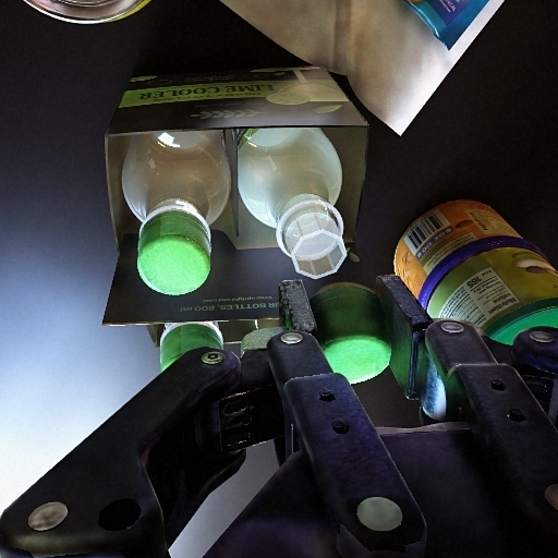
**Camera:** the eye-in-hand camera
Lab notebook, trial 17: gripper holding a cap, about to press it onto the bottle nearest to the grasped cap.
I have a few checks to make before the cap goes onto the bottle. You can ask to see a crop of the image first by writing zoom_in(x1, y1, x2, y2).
zoom_in(220, 200, 430, 410)
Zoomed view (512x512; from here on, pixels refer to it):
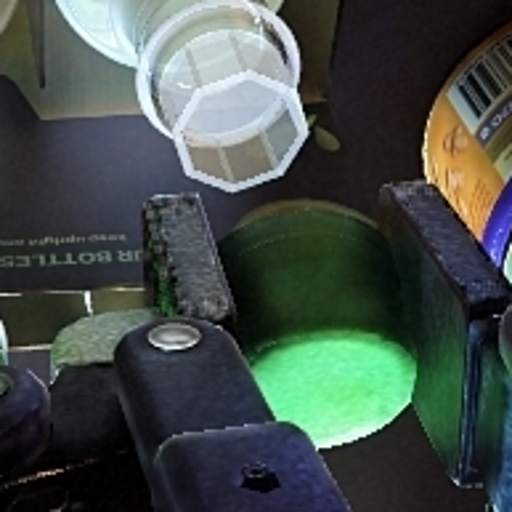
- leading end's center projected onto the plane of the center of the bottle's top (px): [238, 131]
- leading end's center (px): [293, 279]
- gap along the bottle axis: 36.4 mm
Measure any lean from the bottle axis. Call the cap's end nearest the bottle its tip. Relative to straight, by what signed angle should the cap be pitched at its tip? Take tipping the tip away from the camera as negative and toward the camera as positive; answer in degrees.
-11°
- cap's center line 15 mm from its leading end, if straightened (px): [322, 356]
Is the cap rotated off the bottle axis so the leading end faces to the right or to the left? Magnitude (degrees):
right, 7°
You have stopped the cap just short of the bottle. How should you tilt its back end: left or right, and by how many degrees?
Right, 7°
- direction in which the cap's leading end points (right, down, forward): [-0.08, -0.72, 0.69]
